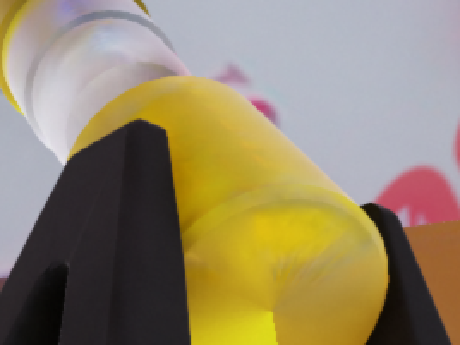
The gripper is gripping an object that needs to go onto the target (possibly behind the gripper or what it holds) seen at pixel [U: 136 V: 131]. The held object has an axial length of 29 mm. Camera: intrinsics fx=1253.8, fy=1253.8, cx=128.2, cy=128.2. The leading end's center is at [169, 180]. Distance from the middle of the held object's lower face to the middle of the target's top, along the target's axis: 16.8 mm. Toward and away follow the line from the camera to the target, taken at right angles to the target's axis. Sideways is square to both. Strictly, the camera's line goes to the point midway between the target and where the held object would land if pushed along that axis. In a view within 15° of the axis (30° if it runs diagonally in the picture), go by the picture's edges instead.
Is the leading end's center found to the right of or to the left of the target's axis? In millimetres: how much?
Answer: 0 mm
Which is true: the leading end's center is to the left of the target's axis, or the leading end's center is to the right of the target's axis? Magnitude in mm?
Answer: 0 mm
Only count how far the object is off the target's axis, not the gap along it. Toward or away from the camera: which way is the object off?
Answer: Toward the camera
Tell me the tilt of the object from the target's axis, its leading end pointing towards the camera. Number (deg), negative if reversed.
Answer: 0
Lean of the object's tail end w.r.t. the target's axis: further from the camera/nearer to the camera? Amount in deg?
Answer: 0°
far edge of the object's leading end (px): [223, 252]
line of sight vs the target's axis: 30°
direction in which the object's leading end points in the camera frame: [-0.31, -0.39, 0.87]
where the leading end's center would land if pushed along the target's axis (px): [125, 122]
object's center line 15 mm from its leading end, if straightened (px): [216, 242]
